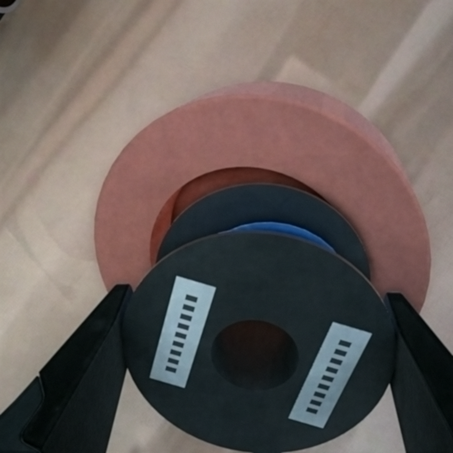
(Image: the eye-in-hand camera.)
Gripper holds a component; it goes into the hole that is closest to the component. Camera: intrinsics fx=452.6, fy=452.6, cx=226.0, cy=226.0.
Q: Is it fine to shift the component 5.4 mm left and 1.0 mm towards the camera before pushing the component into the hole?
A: No. Swing the component's back end 7° left, pivoting on its leading end. Then make that move, and guide it straight in.
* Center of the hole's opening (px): (248, 268)
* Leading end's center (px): (260, 283)
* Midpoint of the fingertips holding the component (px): (256, 302)
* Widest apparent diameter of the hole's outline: 212 px
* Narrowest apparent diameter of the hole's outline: 182 px
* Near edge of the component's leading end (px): (294, 187)
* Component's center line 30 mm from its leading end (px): (255, 340)
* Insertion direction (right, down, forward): [0.23, -0.40, 0.89]
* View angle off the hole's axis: 31°
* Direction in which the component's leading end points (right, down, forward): [0.11, -0.41, 0.91]
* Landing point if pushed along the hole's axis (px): (262, 275)
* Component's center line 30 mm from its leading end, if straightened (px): (242, 339)
